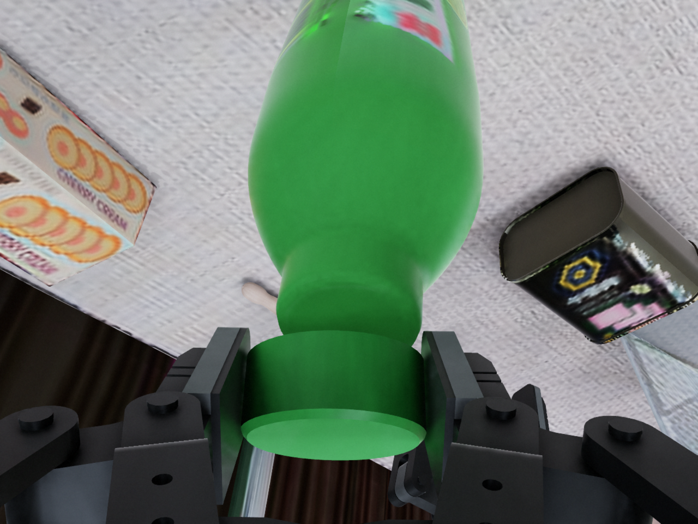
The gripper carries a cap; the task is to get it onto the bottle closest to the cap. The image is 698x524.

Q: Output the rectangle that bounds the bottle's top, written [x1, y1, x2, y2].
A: [276, 278, 419, 367]

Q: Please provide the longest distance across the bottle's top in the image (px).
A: 144

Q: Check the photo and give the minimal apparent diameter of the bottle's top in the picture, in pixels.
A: 87

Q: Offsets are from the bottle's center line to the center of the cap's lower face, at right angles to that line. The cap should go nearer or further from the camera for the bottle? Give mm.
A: Nearer, 4.2 mm.

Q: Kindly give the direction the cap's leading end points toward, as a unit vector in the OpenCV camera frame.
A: [0.02, -0.88, 0.47]

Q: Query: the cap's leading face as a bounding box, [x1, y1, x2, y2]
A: [246, 330, 423, 390]

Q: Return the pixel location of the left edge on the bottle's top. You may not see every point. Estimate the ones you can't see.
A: (275, 317)

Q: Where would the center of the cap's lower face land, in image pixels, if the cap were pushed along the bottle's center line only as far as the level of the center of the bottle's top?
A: (338, 336)

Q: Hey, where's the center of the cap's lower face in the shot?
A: (335, 363)

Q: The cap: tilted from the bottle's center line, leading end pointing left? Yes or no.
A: yes

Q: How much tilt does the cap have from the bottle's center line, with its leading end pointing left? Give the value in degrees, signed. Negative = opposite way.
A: 5

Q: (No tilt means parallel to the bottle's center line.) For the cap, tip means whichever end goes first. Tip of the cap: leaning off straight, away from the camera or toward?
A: Toward

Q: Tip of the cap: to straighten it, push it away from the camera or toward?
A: Away

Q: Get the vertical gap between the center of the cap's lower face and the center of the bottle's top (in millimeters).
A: 7.8
